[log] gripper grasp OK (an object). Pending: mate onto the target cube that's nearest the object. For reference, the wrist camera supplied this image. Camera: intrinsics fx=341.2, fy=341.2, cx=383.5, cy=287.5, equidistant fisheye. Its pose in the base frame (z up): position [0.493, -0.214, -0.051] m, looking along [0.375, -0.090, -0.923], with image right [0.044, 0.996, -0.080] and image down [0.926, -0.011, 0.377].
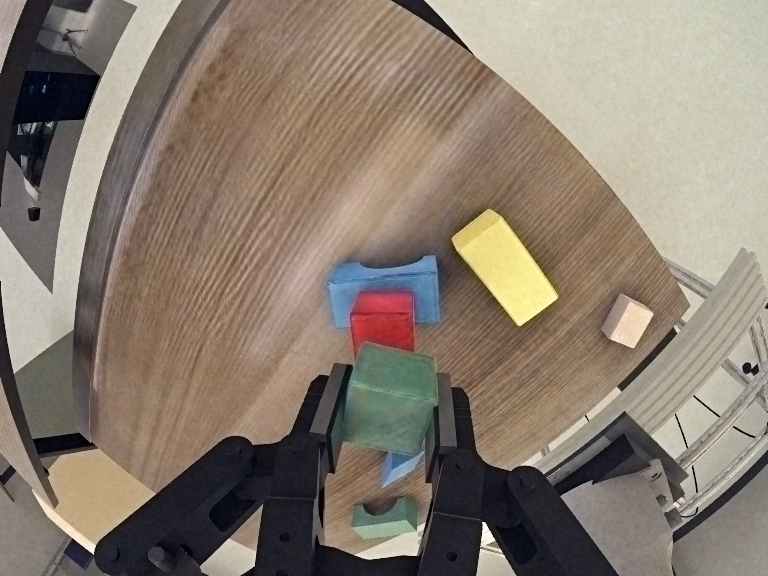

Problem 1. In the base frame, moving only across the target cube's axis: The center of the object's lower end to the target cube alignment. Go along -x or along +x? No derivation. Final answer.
-x
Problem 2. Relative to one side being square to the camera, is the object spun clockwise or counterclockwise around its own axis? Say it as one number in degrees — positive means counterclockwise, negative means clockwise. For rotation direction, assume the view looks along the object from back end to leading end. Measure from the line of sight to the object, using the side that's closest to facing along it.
-7
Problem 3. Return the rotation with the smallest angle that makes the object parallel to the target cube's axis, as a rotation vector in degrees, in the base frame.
[-1, 1, 0]
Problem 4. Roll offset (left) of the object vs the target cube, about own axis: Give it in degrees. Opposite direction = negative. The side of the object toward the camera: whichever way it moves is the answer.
-15
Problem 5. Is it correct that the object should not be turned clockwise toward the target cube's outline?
Yes
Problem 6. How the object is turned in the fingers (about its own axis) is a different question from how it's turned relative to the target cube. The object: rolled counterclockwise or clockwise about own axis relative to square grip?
Clockwise
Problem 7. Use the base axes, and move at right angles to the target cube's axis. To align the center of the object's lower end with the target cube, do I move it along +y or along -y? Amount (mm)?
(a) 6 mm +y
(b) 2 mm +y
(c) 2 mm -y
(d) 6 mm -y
d
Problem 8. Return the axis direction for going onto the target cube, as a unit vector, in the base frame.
[0.00, 0.00, -1.00]
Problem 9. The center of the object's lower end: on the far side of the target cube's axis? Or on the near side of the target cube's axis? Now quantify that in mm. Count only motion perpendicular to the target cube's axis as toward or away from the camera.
Far side, 2 mm
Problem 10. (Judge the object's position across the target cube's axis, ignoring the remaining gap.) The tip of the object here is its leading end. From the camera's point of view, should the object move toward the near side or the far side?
Toward the near side.
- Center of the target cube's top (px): (382, 342)
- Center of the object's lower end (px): (391, 377)
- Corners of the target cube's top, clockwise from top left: (348, 315), (413, 315), (414, 367), (354, 366)
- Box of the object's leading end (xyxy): [349, 338, 437, 410]
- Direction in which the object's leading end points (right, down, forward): [0.09, -0.35, 0.93]
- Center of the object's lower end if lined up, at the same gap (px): (377, 371)
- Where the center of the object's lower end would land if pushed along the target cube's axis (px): (394, 347)
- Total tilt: 2°
